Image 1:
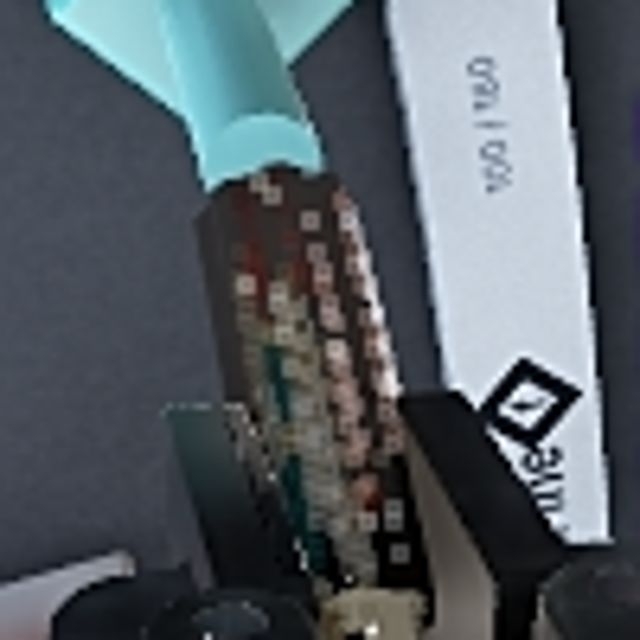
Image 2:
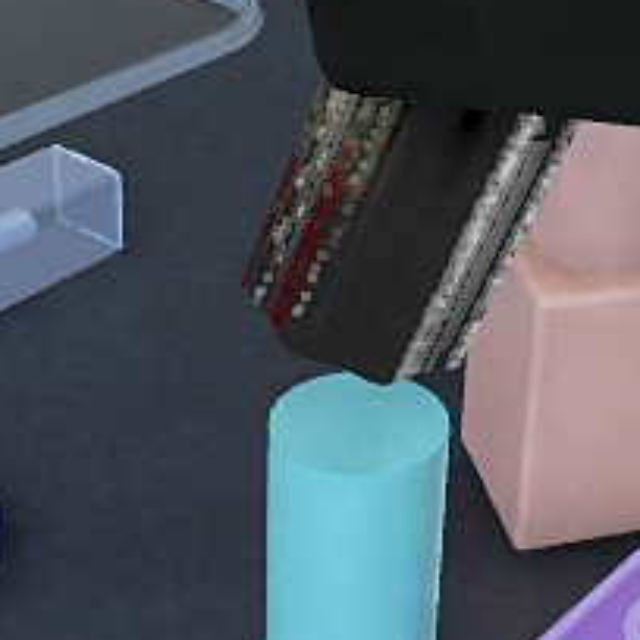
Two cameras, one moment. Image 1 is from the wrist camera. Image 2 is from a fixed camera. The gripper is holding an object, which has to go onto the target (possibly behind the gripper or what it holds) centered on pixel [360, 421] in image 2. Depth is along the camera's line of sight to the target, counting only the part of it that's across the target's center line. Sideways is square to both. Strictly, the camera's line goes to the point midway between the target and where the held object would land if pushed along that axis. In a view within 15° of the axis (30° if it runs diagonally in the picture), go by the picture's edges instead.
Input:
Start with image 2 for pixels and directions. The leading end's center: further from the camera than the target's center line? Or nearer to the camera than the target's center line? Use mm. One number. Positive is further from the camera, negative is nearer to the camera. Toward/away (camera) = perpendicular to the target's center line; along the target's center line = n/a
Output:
0
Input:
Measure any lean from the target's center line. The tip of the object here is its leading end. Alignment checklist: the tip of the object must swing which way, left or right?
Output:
right
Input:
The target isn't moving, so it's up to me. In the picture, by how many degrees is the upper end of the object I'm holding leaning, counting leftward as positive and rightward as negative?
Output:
-16°
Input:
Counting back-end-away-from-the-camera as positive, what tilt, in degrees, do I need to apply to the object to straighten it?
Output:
10 degrees
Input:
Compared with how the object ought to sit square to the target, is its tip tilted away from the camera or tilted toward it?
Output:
Away from the camera
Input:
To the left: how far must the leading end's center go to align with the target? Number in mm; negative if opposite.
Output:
0
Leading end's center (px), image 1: (275, 217)
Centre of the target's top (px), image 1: (263, 167)
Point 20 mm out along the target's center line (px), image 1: (296, 270)
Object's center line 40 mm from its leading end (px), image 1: (348, 579)
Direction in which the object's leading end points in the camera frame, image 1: [-0.07, -0.88, 0.47]
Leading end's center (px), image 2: (361, 296)
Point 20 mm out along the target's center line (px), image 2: (370, 158)
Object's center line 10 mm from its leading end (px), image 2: (412, 182)
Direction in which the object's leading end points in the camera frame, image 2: [-0.44, 0.73, 0.53]
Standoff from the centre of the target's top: 10 mm
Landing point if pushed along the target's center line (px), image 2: (356, 424)
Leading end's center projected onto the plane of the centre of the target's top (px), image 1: (259, 167)
